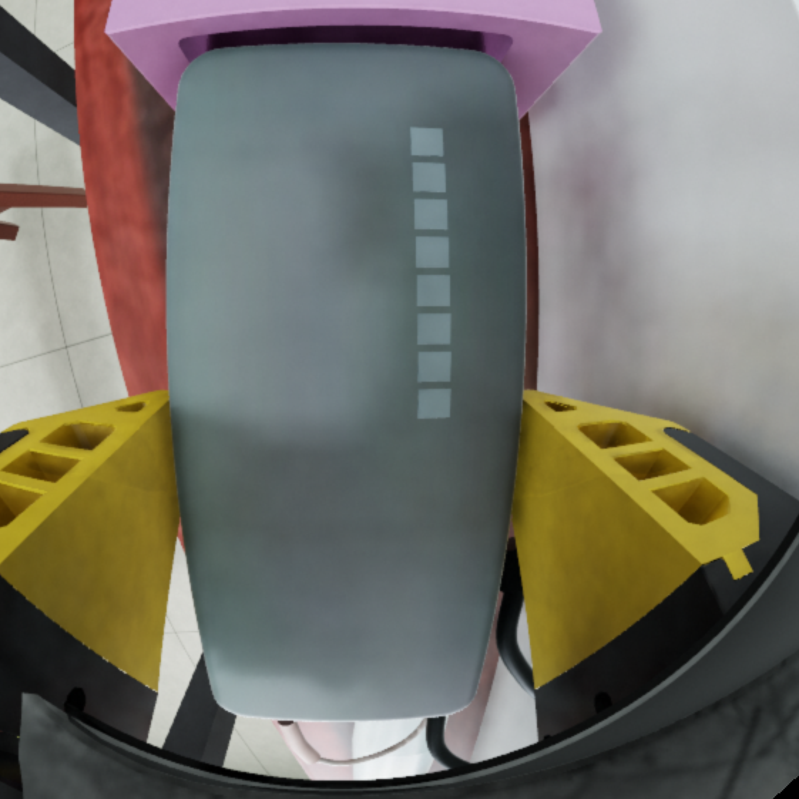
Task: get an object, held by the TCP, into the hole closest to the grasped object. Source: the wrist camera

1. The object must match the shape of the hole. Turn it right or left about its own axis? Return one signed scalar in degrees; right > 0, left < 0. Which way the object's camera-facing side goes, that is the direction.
-1
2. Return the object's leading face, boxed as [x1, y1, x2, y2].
[197, 46, 496, 90]
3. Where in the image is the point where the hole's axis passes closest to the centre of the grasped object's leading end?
[346, 60]
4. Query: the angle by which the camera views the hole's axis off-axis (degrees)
59
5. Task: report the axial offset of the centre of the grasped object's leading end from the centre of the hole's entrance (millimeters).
1.4
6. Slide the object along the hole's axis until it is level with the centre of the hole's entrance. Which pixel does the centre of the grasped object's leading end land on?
[346, 58]
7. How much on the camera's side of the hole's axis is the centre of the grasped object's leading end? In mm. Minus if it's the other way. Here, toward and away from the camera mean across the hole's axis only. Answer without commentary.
-1.7
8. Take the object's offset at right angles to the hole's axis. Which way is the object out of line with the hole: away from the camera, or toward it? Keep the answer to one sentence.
It is out of line away from the camera.
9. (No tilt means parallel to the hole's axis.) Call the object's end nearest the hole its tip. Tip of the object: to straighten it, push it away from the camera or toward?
Away
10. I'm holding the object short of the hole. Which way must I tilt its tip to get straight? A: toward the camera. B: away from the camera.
B
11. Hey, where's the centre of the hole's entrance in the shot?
[346, 55]
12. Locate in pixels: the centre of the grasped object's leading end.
[347, 64]
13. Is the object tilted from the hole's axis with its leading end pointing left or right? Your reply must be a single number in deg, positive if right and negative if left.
1
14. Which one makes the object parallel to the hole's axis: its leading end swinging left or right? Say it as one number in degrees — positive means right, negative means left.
-1
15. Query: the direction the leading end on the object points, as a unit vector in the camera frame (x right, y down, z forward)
[0.00, -1.00, -0.01]
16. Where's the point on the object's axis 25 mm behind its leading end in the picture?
[346, 168]
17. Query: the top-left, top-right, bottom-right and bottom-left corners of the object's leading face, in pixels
[197, 46], [496, 48], [469, 90], [222, 89]
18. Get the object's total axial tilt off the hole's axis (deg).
2
